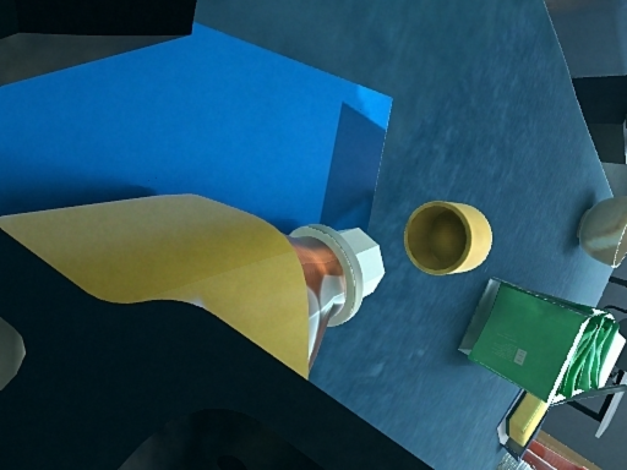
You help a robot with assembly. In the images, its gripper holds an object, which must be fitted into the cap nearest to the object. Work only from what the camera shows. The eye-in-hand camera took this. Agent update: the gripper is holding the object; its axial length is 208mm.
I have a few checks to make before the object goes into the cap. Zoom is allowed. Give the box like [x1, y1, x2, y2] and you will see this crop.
[130, 70, 480, 420]
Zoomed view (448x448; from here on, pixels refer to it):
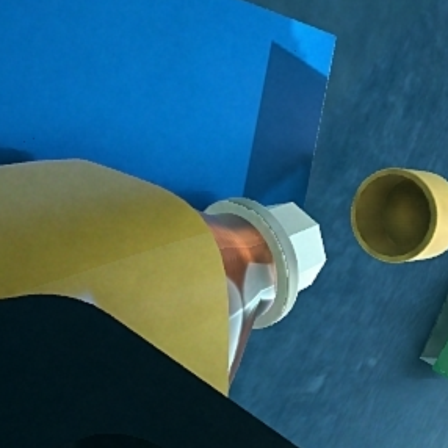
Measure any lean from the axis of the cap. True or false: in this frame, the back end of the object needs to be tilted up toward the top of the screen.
True
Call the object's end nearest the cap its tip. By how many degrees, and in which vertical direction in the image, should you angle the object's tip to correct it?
13° down
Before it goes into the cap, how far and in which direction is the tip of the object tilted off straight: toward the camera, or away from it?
4° away from the camera
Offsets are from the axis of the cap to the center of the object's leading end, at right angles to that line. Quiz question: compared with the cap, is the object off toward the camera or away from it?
Away from it
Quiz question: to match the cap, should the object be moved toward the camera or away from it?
Toward it
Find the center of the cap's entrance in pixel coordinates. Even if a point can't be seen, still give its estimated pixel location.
(390, 215)
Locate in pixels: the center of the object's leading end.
(288, 244)
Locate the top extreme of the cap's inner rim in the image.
(387, 174)
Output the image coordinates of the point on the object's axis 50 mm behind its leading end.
(132, 311)
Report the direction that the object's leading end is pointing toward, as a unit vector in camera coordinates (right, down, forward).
[0.71, -0.22, 0.67]
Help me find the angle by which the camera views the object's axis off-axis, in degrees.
43°
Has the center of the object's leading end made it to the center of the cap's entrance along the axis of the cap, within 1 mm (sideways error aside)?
No
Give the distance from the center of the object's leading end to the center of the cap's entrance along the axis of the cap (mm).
37 mm
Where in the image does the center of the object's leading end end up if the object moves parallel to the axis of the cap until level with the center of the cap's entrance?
(366, 238)
